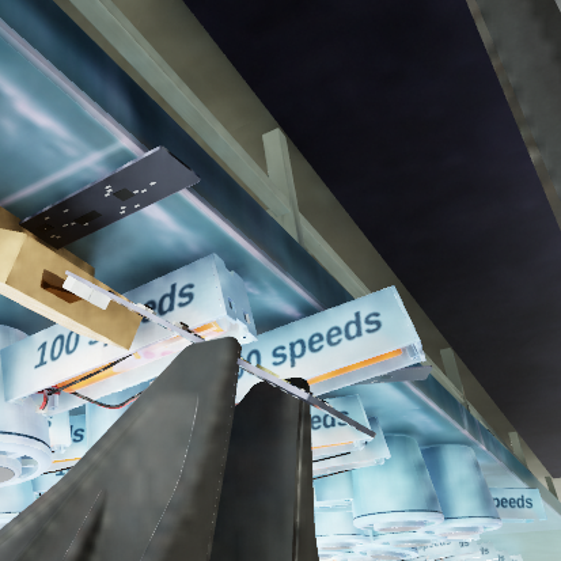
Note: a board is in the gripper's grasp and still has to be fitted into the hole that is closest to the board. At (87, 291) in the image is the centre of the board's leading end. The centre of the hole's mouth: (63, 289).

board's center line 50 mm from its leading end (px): (187, 345)
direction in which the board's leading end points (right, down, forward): [-0.49, -0.20, 0.85]
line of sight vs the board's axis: 30°
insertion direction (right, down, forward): [-0.73, -0.15, 0.67]
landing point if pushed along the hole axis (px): (69, 286)

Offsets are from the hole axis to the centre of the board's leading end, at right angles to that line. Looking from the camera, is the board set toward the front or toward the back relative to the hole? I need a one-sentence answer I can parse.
It is set toward the back.

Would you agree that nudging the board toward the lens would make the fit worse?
No

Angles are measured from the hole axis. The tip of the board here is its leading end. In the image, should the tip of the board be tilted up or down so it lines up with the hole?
down

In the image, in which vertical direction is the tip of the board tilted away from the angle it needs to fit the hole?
Up

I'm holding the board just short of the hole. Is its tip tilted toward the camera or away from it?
Away from the camera.
